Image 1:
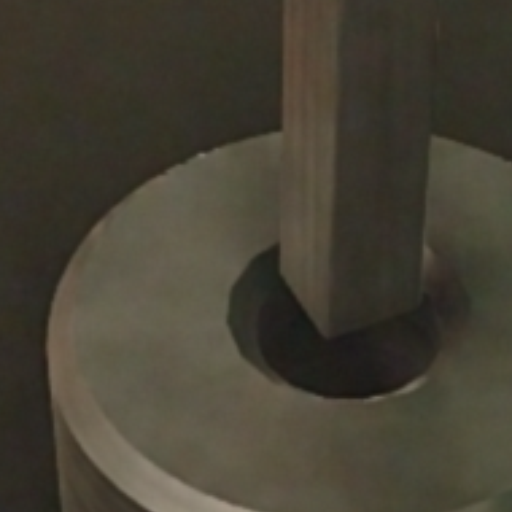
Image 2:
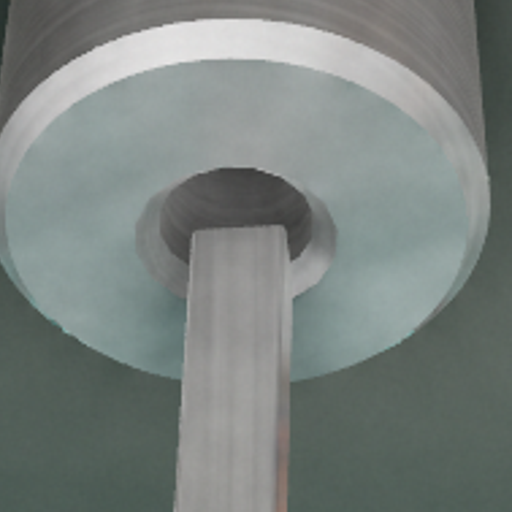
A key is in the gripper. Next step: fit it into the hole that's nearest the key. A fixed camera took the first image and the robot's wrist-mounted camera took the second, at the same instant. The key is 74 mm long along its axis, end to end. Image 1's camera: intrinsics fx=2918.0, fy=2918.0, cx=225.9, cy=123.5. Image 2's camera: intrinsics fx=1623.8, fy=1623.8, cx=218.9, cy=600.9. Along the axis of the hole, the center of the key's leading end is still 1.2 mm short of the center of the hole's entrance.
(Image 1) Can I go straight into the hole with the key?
Yes. It's lined up and straight, so push it straight in.
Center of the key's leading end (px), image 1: [349, 292]
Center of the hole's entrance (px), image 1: [349, 311]
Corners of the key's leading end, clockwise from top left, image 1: [275, 273], [373, 240], [424, 311], [325, 346]
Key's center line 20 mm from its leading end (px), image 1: [358, 86]
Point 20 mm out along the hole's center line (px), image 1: [351, 105]
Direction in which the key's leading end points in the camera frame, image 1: [0.00, 0.73, 0.68]
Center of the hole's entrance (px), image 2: [235, 241]
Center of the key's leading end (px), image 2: [243, 254]
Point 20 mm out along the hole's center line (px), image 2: [230, 426]
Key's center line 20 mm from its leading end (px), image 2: [235, 443]
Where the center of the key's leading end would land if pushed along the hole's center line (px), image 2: [243, 244]
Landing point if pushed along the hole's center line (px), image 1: [349, 304]
